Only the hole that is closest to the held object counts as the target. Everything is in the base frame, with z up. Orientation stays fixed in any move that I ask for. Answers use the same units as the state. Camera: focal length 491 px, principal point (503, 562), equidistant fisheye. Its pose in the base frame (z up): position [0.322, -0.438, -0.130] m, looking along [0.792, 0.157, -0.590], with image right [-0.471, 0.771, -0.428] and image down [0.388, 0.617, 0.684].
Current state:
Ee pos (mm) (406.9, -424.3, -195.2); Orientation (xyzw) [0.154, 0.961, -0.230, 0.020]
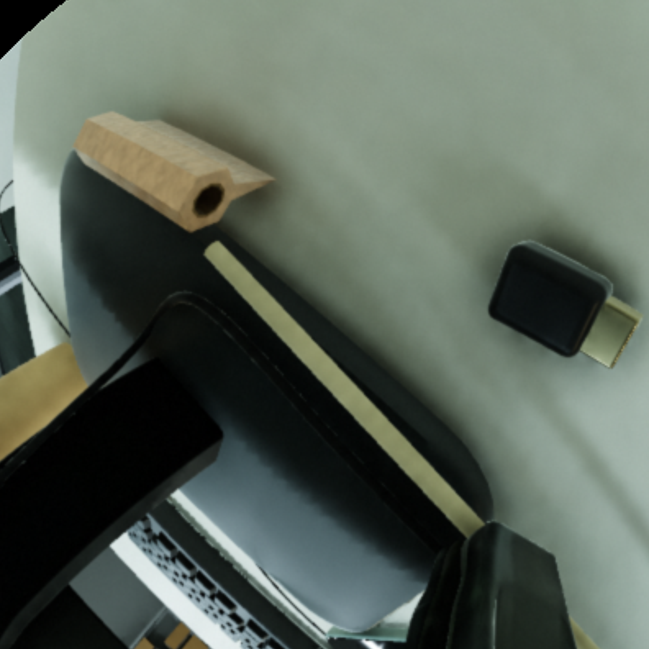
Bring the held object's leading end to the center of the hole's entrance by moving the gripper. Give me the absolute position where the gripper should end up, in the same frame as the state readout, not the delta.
(401.2, -435.7, -201.4)
